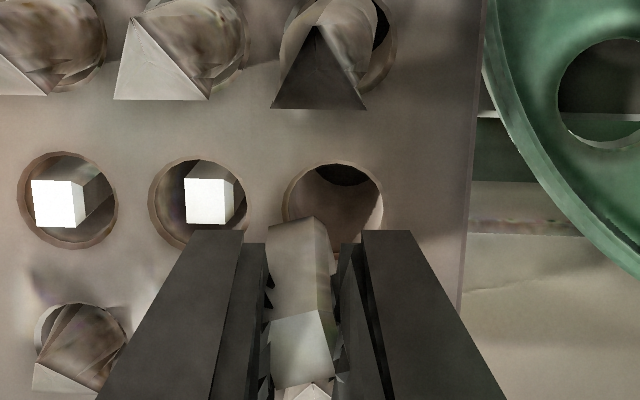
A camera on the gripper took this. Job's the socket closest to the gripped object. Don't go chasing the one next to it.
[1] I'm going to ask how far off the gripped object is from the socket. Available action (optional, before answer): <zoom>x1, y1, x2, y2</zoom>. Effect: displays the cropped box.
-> <zoom>200, 110, 490, 400</zoom>
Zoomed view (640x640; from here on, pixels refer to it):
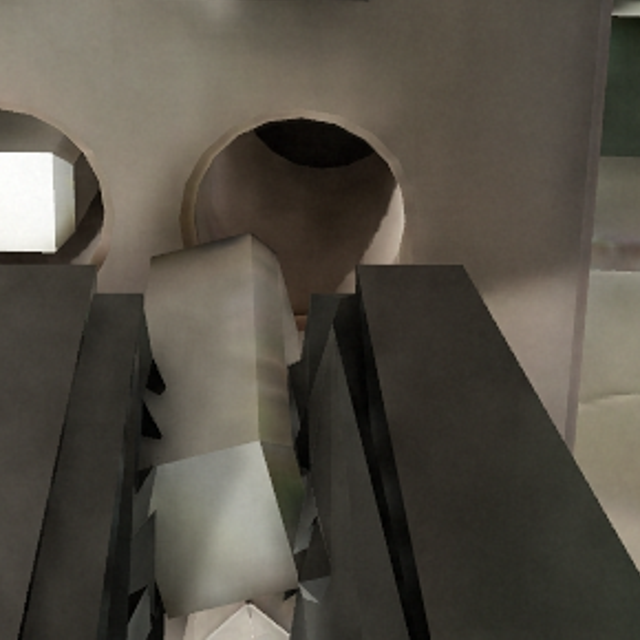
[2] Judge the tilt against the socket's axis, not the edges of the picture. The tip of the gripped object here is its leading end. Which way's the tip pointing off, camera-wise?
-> Away from the camera.
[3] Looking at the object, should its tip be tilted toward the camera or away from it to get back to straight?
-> toward
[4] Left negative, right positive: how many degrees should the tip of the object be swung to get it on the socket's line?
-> 5°
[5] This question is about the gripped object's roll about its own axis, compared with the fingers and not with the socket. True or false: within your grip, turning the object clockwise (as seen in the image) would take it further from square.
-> False
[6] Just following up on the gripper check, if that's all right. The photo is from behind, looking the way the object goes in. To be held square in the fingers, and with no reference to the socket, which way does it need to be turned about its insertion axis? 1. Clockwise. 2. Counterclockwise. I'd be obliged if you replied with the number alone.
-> 1
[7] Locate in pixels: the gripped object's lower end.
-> (226, 297)
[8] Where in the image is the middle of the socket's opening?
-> (298, 222)
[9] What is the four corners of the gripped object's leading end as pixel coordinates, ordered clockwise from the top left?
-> (151, 256), (270, 226), (300, 337), (183, 367)
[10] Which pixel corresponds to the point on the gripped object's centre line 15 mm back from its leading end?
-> (226, 426)
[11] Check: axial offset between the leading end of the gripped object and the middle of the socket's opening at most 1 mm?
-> no
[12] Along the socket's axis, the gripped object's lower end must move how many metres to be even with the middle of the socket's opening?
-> 0.012 m
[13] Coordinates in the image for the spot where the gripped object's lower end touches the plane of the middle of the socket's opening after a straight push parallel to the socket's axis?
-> (248, 216)
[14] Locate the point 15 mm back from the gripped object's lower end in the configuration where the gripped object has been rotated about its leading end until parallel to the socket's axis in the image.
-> (189, 436)
